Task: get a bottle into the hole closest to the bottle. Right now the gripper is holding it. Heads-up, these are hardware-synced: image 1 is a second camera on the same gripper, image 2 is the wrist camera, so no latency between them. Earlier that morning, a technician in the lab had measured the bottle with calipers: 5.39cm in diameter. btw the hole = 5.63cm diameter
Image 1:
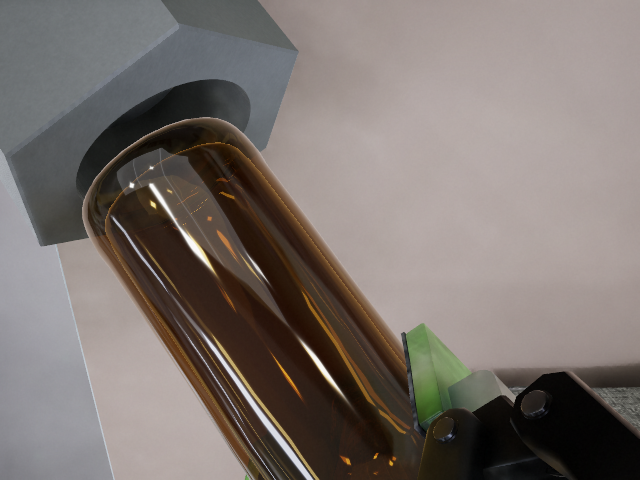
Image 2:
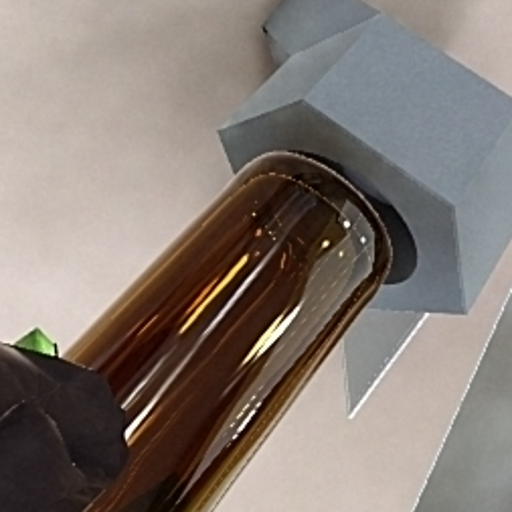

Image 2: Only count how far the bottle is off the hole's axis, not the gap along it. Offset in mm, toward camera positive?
4.3 mm
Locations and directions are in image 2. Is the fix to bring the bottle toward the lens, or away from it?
Away from the lens, 4.3 mm.
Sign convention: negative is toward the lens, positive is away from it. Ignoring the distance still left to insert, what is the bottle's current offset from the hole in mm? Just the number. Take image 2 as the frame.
-4.3
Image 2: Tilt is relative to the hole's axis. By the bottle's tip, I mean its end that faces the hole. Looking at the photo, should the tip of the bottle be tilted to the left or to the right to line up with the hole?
To the left.
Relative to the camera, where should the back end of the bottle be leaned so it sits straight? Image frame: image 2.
Toward the camera
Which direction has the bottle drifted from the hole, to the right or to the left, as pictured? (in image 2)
It has drifted to the left.
